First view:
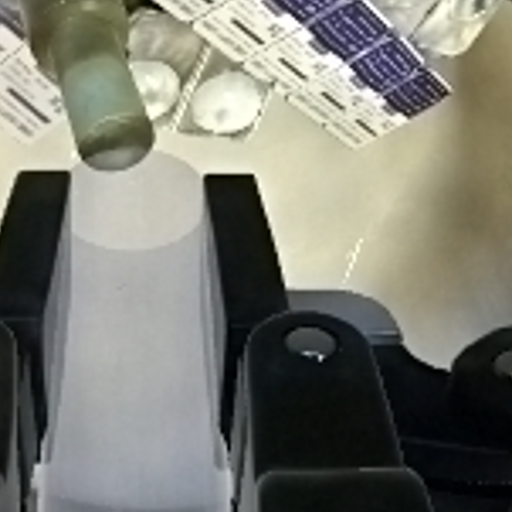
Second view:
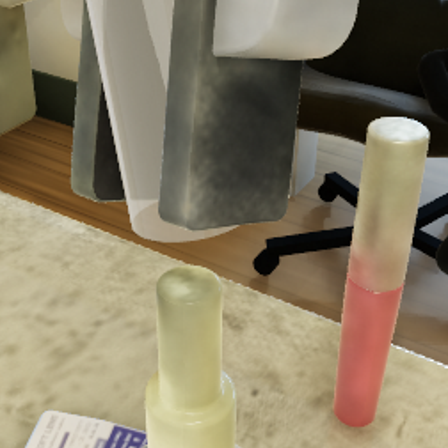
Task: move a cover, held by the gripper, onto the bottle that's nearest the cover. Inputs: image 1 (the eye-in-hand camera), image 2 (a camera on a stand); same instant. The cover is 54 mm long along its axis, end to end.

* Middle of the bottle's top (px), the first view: (118, 147)
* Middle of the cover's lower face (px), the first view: (131, 202)
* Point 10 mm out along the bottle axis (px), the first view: (134, 193)
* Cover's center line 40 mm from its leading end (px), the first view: (133, 455)
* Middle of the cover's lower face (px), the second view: (192, 214)
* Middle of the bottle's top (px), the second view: (189, 282)
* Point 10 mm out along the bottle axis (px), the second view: (188, 237)
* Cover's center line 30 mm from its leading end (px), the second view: (163, 45)
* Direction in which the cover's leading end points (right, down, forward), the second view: [0.15, 0.92, 0.35]
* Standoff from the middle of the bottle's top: 13.3 mm
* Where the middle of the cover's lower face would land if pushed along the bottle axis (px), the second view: (192, 275)
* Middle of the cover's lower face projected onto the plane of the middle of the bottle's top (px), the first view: (110, 139)
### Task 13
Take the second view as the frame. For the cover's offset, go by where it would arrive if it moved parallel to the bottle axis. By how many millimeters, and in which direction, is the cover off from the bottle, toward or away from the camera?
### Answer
2.0 mm away from the camera
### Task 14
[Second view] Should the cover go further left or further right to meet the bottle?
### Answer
left
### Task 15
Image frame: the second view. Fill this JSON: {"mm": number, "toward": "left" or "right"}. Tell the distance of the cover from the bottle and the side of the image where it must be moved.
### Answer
{"mm": 0.6, "toward": "left"}
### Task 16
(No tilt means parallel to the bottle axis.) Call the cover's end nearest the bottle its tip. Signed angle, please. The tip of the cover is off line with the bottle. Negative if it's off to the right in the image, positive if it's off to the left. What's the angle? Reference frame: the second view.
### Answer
-8.6°
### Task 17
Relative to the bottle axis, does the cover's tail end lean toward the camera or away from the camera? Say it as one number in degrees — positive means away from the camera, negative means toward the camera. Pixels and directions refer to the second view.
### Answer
10.2
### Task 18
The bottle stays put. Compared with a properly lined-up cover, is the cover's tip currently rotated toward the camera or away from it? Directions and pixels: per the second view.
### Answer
The tip is rotated 10.2° toward the camera.
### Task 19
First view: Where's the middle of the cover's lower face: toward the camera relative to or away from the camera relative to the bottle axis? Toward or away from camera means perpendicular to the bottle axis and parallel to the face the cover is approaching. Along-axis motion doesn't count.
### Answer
Toward
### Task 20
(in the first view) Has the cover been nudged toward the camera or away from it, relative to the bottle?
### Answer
Toward it
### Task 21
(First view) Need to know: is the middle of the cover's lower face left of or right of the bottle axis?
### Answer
Left
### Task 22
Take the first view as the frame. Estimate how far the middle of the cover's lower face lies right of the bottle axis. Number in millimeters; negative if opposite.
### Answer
-0.7
